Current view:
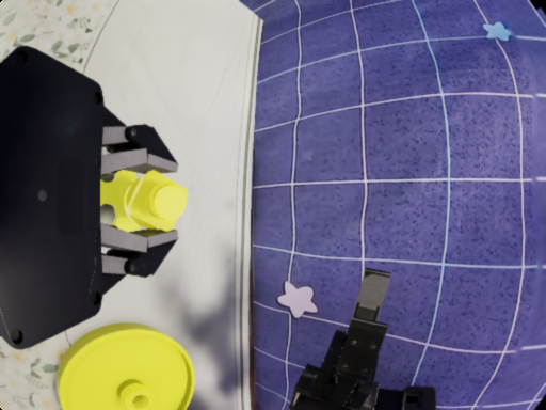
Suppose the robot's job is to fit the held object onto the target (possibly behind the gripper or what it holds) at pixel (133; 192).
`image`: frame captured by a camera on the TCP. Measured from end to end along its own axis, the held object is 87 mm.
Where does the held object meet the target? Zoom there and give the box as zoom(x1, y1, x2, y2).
zoom(100, 140, 220, 260)
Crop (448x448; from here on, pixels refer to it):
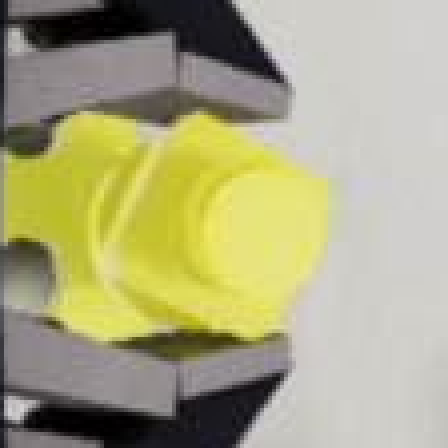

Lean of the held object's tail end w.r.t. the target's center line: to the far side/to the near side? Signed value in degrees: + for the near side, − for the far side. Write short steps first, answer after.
Leading end at [169, 231]
50 mm back along its center line: [209, 228]
If it were straight, that would be at [271, 226]
The difference has a component of 58.0 px to the near side
At about 4.46 px/mm, that's 58.0 / 4.46 = 13.0 mm
Its tail end leans asin(13.0 / 50) = 15° that way, so its leading end points to the far side
Answer: 15

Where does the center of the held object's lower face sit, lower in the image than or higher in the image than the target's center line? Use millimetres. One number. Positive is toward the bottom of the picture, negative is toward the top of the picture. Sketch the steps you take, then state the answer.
Leading end at [169, 231], target at [123, 195]
Gap along the axis ≈ 31.6 mm
Pushed straight on, it lands at [124, 233]
Its miss has a component of 38.2 px toward the bottom of the picture
Scale that way ≈ 3.71 px/mm
Offset = 38.2 / 3.71 = 10.3 mm
Answer: 10.3
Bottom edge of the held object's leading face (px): [179, 316]
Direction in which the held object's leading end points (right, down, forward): [-0.64, 0.00, 0.77]
